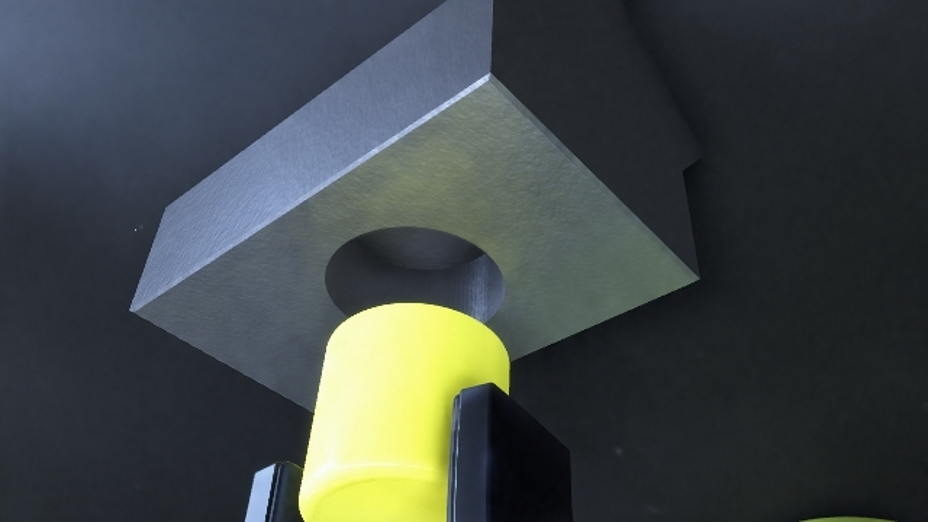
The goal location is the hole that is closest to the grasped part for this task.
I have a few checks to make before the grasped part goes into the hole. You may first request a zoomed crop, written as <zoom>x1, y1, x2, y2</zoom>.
<zoom>210, 2, 730, 522</zoom>
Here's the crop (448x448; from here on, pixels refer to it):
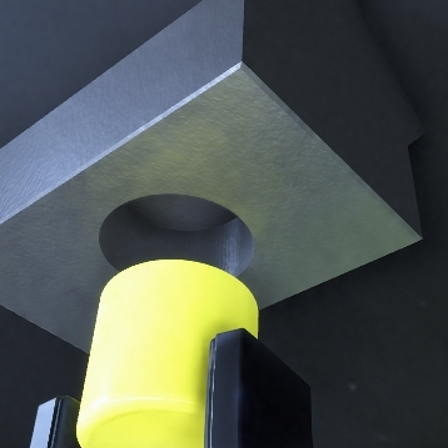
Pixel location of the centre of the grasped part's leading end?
(179, 311)
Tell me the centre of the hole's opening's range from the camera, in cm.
16.1 cm
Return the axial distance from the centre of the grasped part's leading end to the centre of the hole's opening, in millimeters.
16.1
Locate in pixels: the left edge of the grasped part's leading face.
(100, 303)
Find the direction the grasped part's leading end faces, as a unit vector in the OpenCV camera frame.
[0.05, -0.72, 0.69]
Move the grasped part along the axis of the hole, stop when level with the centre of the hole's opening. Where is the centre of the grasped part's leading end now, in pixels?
(185, 246)
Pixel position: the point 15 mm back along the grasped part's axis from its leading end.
(172, 376)
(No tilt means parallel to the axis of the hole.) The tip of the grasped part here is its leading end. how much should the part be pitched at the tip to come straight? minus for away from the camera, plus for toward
+4°
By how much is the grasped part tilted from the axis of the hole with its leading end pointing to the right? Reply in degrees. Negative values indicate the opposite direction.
1
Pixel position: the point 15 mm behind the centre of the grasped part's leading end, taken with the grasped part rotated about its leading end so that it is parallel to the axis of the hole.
(172, 379)
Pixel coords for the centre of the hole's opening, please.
(176, 246)
